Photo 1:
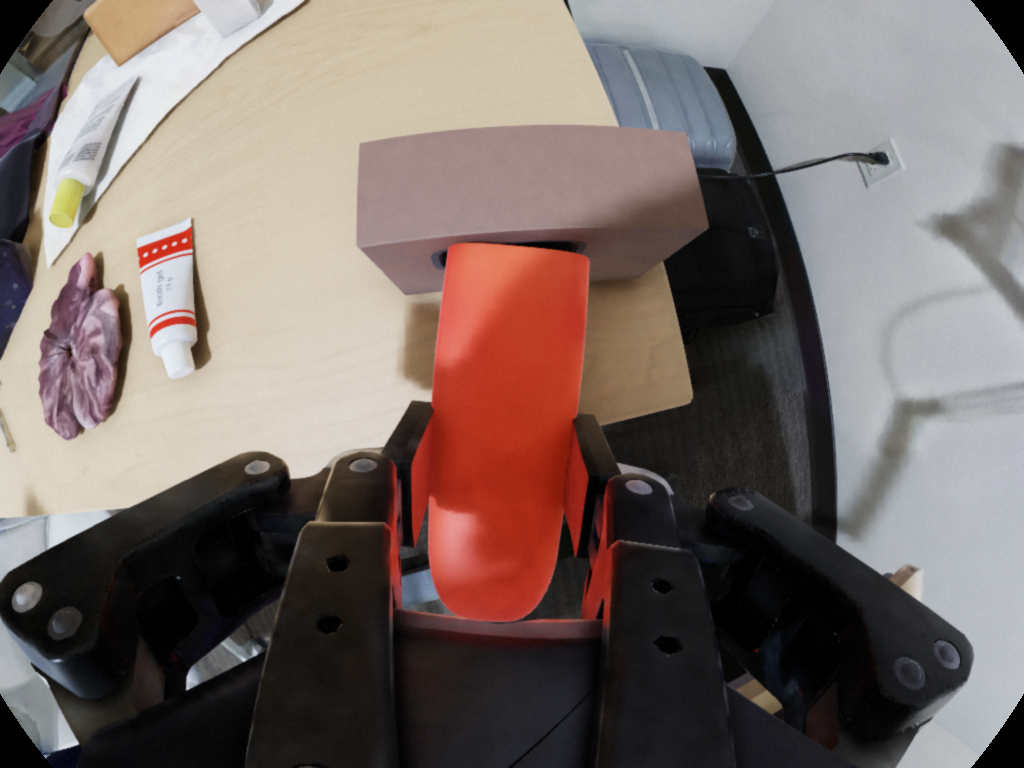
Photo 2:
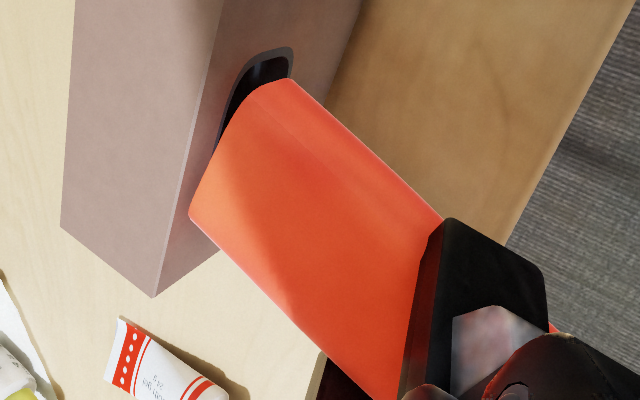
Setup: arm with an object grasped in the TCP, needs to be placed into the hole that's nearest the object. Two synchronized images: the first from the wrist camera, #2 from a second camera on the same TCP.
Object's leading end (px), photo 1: (518, 257)
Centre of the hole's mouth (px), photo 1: (508, 255)
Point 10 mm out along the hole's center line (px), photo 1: (511, 286)
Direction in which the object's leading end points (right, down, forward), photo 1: [0.09, -1.00, 0.05]
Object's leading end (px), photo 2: (237, 151)
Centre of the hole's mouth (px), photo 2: (245, 139)
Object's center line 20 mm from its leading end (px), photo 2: (300, 211)
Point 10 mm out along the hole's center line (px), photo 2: (278, 161)
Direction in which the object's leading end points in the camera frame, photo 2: [-0.72, -0.67, 0.17]
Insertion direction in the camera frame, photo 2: [-0.81, -0.53, 0.24]
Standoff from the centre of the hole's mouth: 4 mm
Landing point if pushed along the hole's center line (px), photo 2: (225, 143)
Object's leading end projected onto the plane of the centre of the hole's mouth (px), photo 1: (517, 246)
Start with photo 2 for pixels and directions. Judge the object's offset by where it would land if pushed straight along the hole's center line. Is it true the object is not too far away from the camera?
Yes
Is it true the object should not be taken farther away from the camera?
No
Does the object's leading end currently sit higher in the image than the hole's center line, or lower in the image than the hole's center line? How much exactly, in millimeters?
3 mm lower
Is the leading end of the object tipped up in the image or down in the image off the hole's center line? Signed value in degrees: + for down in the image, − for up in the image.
-9.6
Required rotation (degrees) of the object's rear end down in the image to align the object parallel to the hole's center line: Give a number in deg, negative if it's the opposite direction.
-9.6
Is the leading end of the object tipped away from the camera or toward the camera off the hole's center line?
Toward
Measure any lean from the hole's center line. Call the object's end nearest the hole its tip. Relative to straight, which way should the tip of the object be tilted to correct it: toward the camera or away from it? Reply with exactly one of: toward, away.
away
